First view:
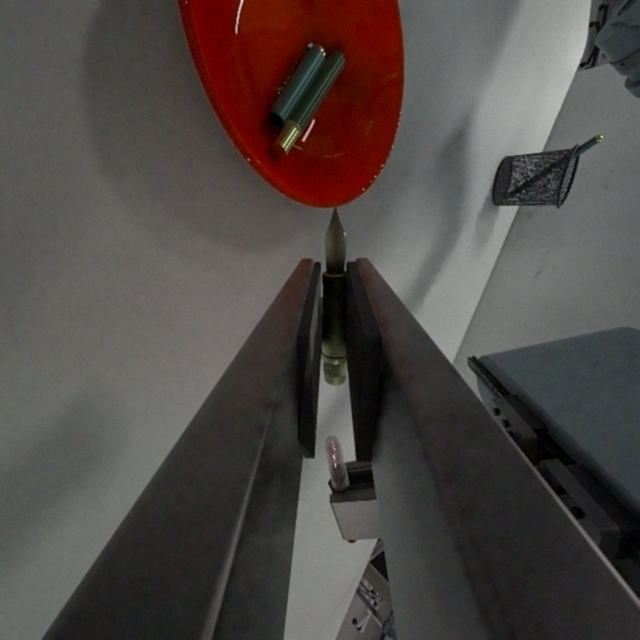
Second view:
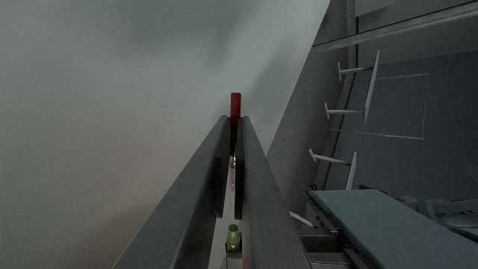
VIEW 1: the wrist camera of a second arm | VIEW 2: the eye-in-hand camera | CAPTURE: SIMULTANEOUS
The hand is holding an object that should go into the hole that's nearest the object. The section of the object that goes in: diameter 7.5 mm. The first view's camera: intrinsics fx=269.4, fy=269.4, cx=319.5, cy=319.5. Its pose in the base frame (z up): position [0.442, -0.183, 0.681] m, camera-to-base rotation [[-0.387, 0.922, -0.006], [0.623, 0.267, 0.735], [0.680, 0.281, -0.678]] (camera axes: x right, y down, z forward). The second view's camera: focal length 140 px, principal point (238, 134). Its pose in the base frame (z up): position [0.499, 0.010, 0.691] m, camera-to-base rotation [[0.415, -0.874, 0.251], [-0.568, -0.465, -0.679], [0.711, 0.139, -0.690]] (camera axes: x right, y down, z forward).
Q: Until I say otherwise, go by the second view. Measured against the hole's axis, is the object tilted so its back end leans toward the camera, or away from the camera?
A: Toward
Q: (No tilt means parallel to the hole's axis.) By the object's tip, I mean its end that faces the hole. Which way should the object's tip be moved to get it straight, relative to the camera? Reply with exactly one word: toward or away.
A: toward
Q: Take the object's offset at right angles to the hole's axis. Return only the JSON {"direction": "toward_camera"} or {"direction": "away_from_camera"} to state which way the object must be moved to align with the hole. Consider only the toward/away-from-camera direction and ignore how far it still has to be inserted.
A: {"direction": "toward_camera"}
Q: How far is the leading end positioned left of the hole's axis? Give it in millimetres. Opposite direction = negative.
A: 0
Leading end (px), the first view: (331, 440)
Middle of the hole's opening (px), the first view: (335, 379)
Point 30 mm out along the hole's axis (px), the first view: (335, 436)
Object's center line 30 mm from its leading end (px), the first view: (341, 486)
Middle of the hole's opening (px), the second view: (233, 227)
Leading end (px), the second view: (233, 189)
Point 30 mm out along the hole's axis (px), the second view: (233, 193)
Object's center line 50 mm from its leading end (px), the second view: (235, 126)
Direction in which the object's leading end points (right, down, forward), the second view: [-0.03, 0.95, 0.31]
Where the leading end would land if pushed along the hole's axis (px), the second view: (233, 226)
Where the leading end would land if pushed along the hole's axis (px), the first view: (331, 379)
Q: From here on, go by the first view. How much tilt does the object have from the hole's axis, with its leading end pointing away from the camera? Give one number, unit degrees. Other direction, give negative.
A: 1
